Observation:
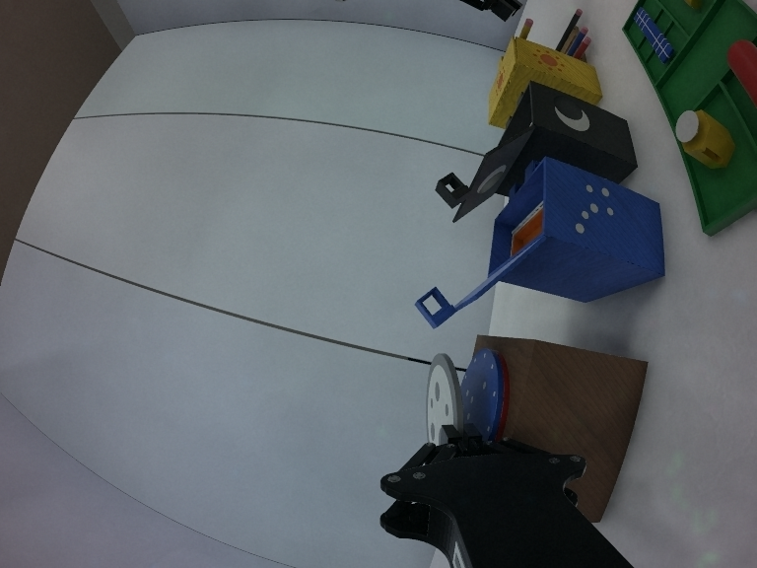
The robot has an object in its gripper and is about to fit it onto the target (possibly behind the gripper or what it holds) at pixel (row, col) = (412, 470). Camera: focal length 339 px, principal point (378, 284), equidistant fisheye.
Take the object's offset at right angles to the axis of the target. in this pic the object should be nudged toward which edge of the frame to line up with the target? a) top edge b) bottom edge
a
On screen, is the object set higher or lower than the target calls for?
lower
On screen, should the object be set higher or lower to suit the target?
higher
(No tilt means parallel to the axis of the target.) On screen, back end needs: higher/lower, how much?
Higher, 13°
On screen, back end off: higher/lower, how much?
Lower, 13°
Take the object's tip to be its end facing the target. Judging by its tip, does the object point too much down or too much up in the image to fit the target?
up
